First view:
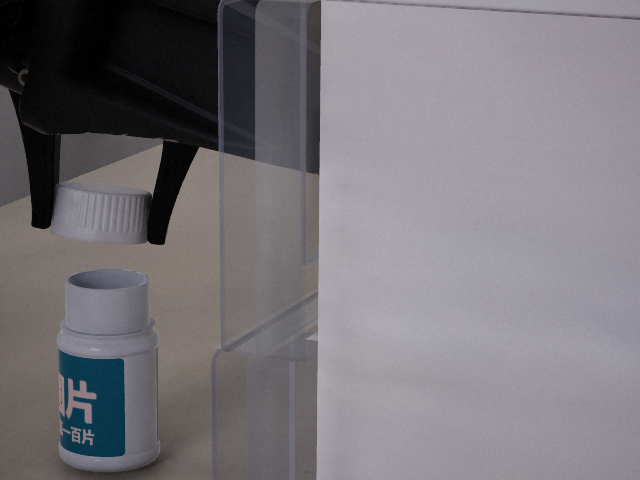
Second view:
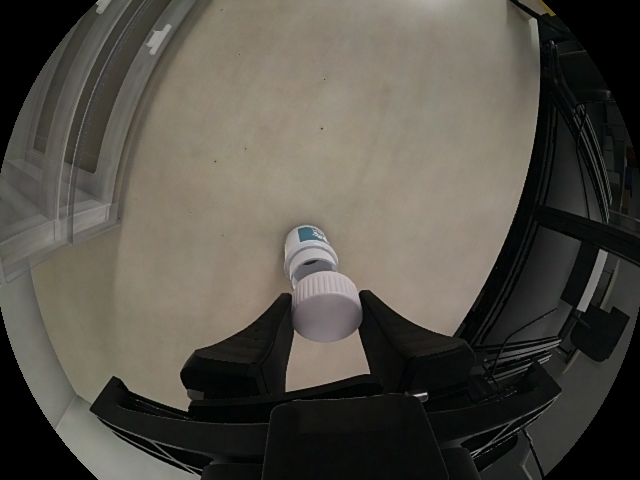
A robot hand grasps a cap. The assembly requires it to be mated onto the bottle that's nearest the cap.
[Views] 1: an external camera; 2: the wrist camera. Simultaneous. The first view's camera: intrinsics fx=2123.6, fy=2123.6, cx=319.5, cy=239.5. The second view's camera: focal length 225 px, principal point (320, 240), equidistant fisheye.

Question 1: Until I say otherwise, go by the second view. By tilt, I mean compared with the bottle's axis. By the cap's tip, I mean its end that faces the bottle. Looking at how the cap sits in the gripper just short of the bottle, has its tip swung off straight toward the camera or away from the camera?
Its tip has swung 5° toward the camera.
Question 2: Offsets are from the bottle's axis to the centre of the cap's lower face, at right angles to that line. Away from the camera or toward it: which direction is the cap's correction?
Toward the camera.
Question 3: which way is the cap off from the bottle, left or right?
right
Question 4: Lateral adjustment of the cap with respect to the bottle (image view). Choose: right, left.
Left
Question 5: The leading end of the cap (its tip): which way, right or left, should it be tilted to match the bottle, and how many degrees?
Left, 7°
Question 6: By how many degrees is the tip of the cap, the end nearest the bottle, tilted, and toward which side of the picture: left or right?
7° to the right
